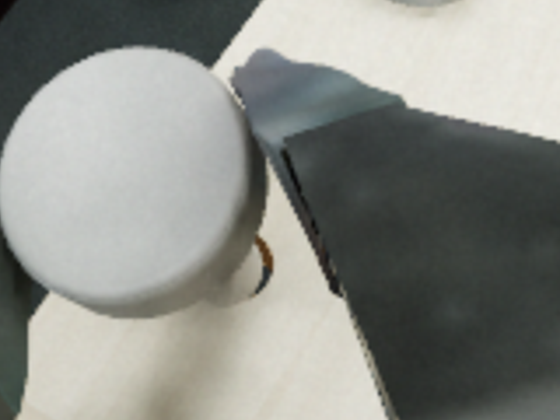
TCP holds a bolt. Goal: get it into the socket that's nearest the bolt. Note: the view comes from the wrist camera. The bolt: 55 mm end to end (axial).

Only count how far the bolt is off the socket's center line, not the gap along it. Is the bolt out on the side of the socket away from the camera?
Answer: No
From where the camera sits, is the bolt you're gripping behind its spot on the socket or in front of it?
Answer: In front
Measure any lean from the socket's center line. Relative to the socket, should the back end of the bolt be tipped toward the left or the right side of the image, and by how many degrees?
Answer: Toward the right side, 10 degrees
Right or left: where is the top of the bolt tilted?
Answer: left
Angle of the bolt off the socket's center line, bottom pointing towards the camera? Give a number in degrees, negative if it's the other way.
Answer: -10
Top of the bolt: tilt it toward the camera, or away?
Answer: Away
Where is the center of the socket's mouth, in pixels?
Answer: [233, 265]
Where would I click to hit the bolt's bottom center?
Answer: [224, 269]
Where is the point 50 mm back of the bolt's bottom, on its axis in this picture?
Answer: [128, 179]
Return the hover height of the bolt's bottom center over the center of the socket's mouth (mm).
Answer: 10.6 mm
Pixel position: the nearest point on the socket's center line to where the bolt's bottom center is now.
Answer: [226, 240]
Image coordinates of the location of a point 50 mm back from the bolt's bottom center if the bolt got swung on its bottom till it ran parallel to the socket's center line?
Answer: [179, 102]
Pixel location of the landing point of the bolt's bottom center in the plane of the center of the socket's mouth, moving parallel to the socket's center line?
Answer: [230, 293]
